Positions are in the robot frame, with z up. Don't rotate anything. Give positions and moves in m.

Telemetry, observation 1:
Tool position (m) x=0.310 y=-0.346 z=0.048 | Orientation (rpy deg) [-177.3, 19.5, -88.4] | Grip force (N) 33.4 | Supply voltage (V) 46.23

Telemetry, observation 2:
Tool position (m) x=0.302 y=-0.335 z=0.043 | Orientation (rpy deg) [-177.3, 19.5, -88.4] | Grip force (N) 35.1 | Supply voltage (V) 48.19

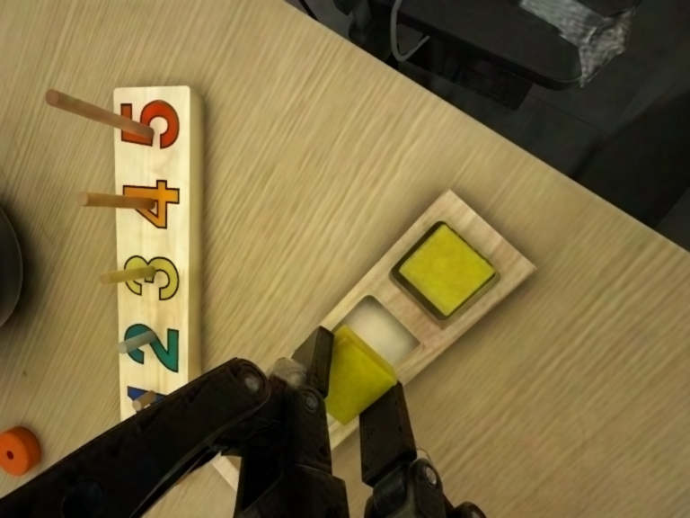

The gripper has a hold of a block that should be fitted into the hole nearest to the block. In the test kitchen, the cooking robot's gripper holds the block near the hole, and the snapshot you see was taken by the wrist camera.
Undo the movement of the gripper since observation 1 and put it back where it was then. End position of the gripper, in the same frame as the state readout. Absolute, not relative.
x=0.310 y=-0.346 z=0.048
